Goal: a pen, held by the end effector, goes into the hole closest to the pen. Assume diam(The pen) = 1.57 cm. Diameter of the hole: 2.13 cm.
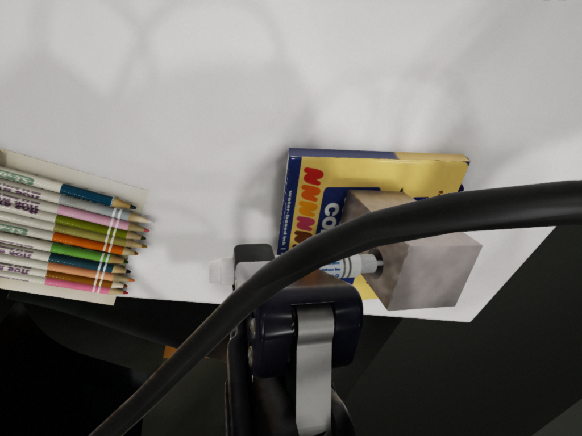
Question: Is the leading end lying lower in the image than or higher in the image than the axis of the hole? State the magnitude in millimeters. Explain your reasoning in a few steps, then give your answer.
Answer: Leading end at [383, 262], hole at [374, 263]
Gap along the axis ≈ 1.6 mm
Pushed straight in, it lands at [385, 262]
Its miss has a component of 0.3 px up in the image
Scale that way ≈ 1.53 px/mm
Offset = 0.3 / 1.53 = 0.2 mm
Answer: Higher, 0.2 mm

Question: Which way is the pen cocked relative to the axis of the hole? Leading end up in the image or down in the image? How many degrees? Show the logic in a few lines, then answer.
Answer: Leading end at [383, 262]
50 mm back along its center line: [309, 266]
If it were straight, that would be at [309, 264]
The difference has a component of 2.3 px down in the image
At about 1.7 px/mm, that's 2.3 / 1.7 = 1.4 mm
Its rear end leans asin(1.4 / 50) = 2° that way, so its leading end points up in the image
Answer: Up, 2°

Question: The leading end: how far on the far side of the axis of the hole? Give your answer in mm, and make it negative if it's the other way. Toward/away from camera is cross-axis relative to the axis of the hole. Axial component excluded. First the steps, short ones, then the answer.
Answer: Leading end at [383, 262], hole at [374, 263]
Gap along the axis ≈ 1.6 mm
Pushed straight in, it lands at [385, 262]
Its miss has a component of 10.7 px towards the camera
Scale that way ≈ 0.82 px/mm
Offset = 10.7 / 0.82 = 13.0 mm
Answer: -13.0

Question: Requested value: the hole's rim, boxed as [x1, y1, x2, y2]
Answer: [366, 247, 383, 279]

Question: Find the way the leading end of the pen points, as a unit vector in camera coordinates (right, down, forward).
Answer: [0.96, -0.01, 0.28]

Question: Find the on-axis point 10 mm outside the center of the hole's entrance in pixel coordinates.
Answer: [361, 263]

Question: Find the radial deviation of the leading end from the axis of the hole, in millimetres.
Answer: 13.1 mm

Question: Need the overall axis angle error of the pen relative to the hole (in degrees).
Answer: 2°
